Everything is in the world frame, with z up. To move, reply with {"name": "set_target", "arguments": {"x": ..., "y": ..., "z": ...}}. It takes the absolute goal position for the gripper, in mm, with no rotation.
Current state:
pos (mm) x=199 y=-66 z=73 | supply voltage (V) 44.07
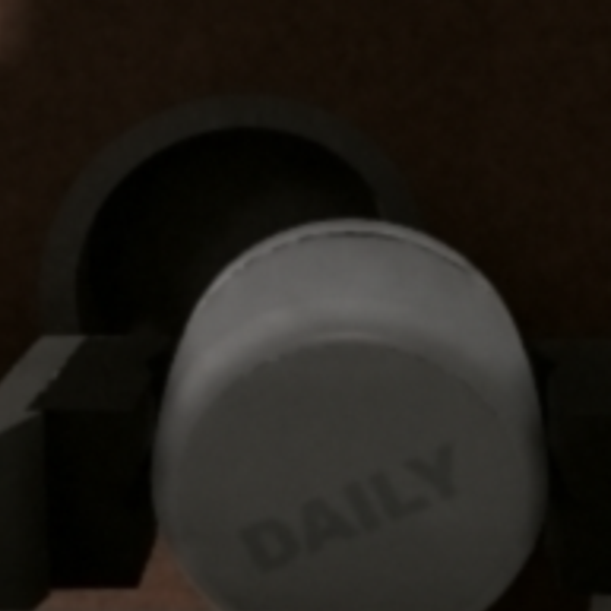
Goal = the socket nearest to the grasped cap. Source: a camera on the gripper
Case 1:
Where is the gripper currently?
x=199 y=-66 z=73

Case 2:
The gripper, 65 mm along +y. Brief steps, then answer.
Now at x=199 y=-66 z=73
Move by x=0 y=65 z=0
x: 199 + 0 = 199
y: -66 + 65 = -1
z: 73 + 0 = 73
=> {"name": "set_target", "arguments": {"x": 199, "y": -1, "z": 73}}
